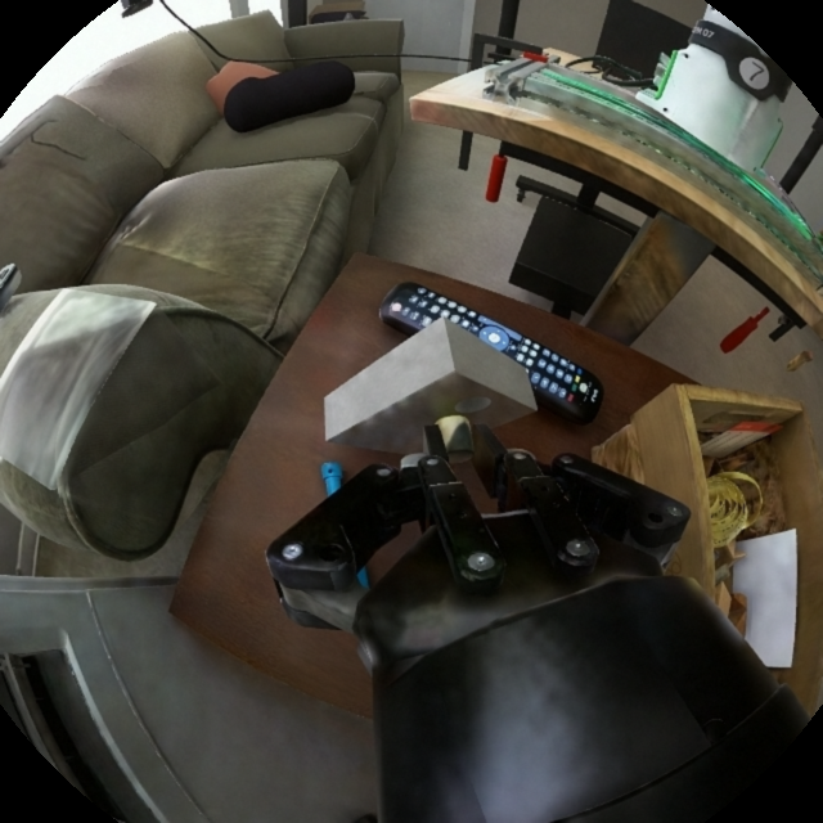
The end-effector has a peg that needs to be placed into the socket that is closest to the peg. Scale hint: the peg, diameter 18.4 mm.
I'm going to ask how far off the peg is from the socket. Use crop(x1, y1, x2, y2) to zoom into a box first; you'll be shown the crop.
crop(390, 380, 530, 520)
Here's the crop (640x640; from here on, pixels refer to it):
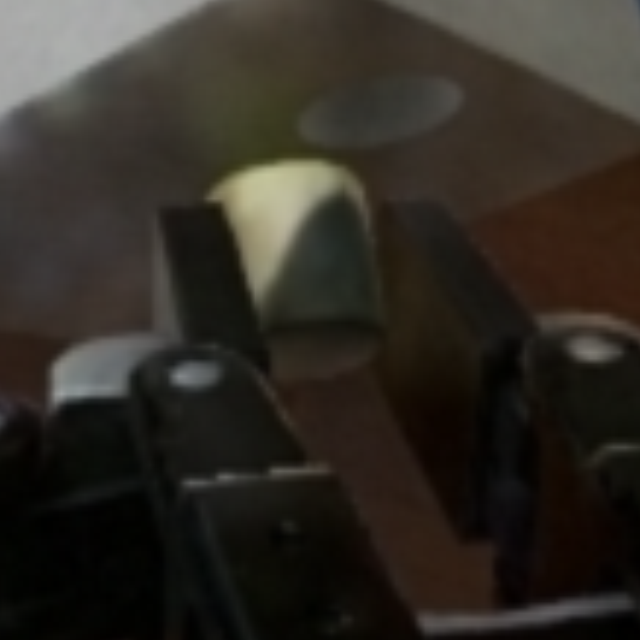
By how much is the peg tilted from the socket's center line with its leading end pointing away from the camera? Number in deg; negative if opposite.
+6.5
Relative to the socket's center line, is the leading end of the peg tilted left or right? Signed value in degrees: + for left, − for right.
-0.8
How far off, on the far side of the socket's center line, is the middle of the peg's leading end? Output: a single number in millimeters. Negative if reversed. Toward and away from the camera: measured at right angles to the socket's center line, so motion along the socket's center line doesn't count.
+2
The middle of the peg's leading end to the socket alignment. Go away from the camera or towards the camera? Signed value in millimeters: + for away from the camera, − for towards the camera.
-2
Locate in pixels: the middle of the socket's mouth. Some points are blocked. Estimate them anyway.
(379, 113)
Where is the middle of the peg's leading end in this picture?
(281, 194)
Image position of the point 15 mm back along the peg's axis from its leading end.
(299, 316)
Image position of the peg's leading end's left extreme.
(202, 208)
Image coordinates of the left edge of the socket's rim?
(296, 129)
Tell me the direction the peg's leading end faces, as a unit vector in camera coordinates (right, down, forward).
[-0.08, -0.87, 0.48]
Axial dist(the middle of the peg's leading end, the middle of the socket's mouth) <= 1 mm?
No
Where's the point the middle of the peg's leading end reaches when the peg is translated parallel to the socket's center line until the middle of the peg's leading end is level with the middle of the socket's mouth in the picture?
(272, 140)
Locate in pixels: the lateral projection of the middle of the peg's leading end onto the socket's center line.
(390, 166)
